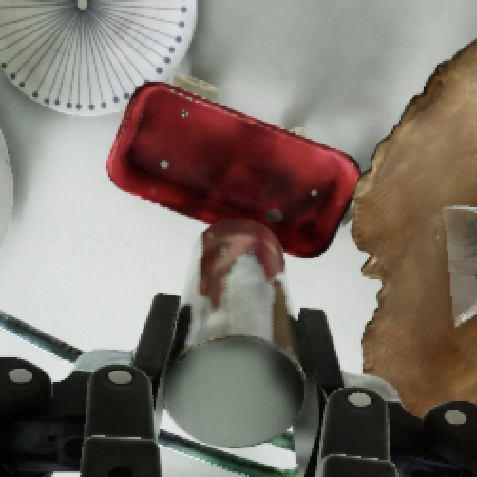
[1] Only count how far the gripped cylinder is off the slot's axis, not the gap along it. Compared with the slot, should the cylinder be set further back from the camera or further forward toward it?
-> Further forward
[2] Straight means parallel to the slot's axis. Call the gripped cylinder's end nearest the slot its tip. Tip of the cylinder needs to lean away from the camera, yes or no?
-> No
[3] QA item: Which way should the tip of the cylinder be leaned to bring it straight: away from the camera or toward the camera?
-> The tip should be leaned 3° toward the camera.
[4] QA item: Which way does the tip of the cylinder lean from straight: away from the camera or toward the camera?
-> The tip leans 3° away from the camera.
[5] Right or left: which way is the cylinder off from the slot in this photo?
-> It's off to the right.
